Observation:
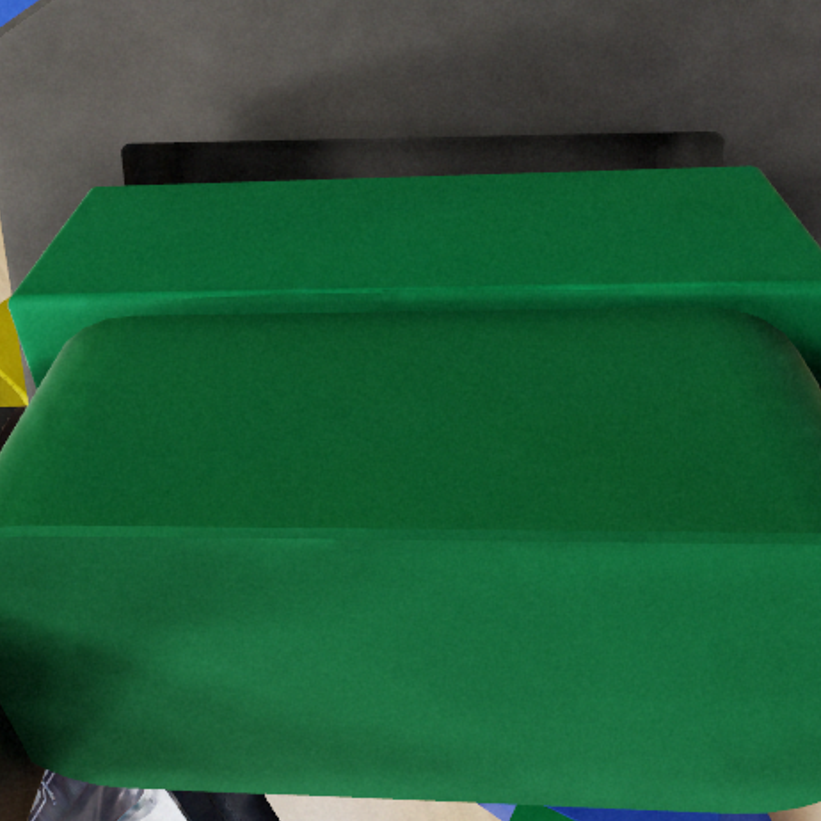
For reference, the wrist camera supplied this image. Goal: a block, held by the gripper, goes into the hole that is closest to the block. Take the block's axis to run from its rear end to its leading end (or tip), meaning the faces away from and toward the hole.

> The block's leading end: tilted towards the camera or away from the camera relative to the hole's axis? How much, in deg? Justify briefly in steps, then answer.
If it were straight, the block would be seen about 22° from end-on
It's seen about 36° from end-on
Its rear end leans 36 - 22 = 14° away from the camera, so its leading end points towards the camera
Answer: 14 deg towards
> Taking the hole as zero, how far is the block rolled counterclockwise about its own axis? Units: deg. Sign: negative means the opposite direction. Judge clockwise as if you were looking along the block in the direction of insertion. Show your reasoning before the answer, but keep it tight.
Across its leading end, its midline runs from (120, 315) to (735, 306)
Matched to the hole, that would run from (119, 310) to (734, 312)
So it's rolled about 1° counterclockwise
Answer: +1
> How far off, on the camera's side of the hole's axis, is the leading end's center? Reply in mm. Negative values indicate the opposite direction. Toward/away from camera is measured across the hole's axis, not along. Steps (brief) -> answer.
Leading end at (417, 311), hole at (416, 283)
Gap along the axis ≈ 9.6 mm
Pushed straight in, it lands at (416, 280)
Its miss has a component of 3.3 px towards the camera
Scale that way ≈ 8.28 px/mm
Offset = 3.3 / 8.28 = 0.4 mm
Answer: +0.4
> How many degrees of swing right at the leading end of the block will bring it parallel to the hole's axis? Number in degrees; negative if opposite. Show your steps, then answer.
Leading end at (417, 311)
30 mm back along its center line: (413, 557)
If it were straight, that would be at (421, 473)
The difference has a component of 9.8 px left
At about 14.28 px/mm, that's 9.8 / 14.28 = 0.7 mm
Its rear end leans asin(0.7 / 30) = 1° that way, so its leading end points right
Answer: -1
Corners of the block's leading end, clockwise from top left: (86, 186), (763, 164), (713, 423), (149, 424)
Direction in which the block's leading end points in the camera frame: [0.07, -0.50, 0.86]
